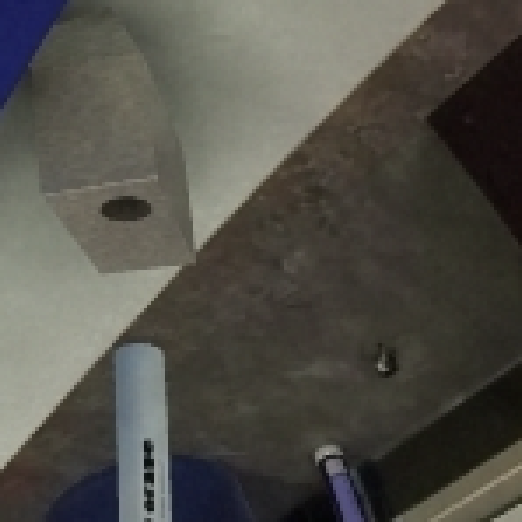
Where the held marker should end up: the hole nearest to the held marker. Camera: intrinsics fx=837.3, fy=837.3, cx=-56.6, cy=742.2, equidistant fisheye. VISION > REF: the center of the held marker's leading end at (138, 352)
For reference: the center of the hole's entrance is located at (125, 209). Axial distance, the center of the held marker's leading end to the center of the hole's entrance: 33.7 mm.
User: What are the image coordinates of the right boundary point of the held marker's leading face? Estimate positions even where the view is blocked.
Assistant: (163, 351)
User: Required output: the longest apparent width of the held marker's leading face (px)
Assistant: 49
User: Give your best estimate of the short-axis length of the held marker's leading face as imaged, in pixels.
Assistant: 19
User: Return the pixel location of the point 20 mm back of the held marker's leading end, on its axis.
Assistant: (142, 441)
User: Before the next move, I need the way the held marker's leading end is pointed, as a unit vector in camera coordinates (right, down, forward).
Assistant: [0.01, -1.00, -0.05]
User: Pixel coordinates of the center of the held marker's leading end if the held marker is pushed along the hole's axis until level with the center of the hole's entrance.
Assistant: (127, 212)
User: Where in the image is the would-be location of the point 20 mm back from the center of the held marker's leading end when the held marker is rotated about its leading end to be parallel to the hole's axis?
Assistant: (143, 443)
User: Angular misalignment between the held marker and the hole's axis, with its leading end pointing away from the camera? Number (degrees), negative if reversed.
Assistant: 4.6
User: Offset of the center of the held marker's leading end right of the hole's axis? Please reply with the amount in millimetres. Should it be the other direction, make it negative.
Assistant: 0.3
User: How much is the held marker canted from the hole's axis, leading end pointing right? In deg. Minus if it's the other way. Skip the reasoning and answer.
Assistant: 0.5
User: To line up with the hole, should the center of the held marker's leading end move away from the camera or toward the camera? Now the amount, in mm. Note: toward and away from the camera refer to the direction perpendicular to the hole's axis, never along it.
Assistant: 1.6 mm toward
